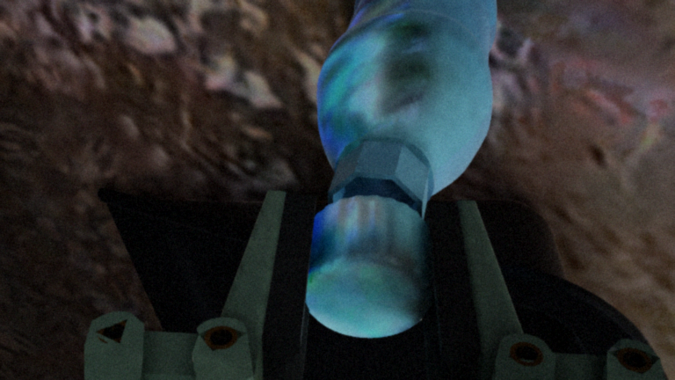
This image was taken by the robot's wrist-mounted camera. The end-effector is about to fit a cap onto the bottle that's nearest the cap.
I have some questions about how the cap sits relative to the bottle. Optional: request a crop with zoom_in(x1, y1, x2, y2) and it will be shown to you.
zoom_in(270, 150, 490, 370)
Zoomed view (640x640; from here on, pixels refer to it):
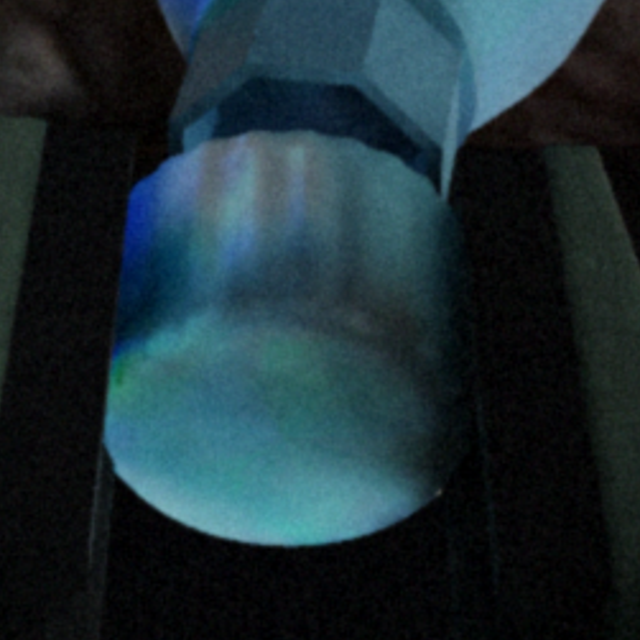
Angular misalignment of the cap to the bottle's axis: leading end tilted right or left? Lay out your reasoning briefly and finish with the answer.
Leading end at [285, 260]
10 mm back along its center line: [284, 347]
If it were straight, that would be at [266, 332]
The difference has a component of 21.2 px right
At about 11.98 px/mm, that's 21.2 / 11.98 = 1.8 mm
Its back end leans asin(1.8 / 10) = 10° that way, so its leading end points left
=> Left
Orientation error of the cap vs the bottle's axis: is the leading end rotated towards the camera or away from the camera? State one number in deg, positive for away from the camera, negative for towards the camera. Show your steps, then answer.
Leading end at [285, 260]
10 mm back along its center line: [284, 347]
If it were straight, that would be at [266, 332]
The difference has a component of 11.6 px away from the camera
At about 9.17 px/mm, that's 11.6 / 9.17 = 1.3 mm
Its back end leans asin(1.3 / 10) = 7° that way, so its leading end points towards the camera
=> -7
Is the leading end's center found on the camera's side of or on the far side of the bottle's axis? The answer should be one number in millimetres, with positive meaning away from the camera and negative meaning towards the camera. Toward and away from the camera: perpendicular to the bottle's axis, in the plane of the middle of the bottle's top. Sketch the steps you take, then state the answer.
Leading end at [285, 260], bottle at [302, 184]
Gap along the axis ≈ 9.0 mm
Pushed straight on, it lands at [302, 200]
Its miss has a component of 15.7 px away from the camera
Scale that way ≈ 8.93 px/mm
Offset = 15.7 / 8.93 = 1.8 mm
=> 1.8
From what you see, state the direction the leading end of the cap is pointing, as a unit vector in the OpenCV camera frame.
[0.04, -0.68, 0.73]
